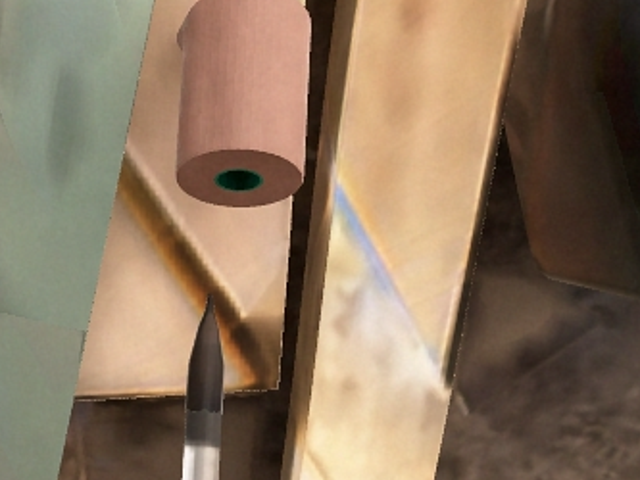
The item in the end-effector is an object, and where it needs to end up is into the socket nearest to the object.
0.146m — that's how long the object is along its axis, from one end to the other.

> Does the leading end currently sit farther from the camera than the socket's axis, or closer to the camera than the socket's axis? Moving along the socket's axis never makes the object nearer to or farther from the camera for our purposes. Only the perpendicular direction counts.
Farther
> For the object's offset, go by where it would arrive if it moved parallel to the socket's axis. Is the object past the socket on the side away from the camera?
Yes
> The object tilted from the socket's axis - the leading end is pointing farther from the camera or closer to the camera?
Closer
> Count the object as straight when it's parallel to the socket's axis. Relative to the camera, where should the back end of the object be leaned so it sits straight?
Toward the camera
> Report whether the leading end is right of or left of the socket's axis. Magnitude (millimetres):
4.5 mm left
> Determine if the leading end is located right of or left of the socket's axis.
Left
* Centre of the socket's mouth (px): (238, 180)
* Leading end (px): (210, 294)
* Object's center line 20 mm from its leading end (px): (204, 389)
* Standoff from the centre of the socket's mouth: 23.3 mm
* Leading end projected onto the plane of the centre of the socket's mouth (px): (216, 187)
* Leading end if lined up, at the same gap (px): (232, 289)
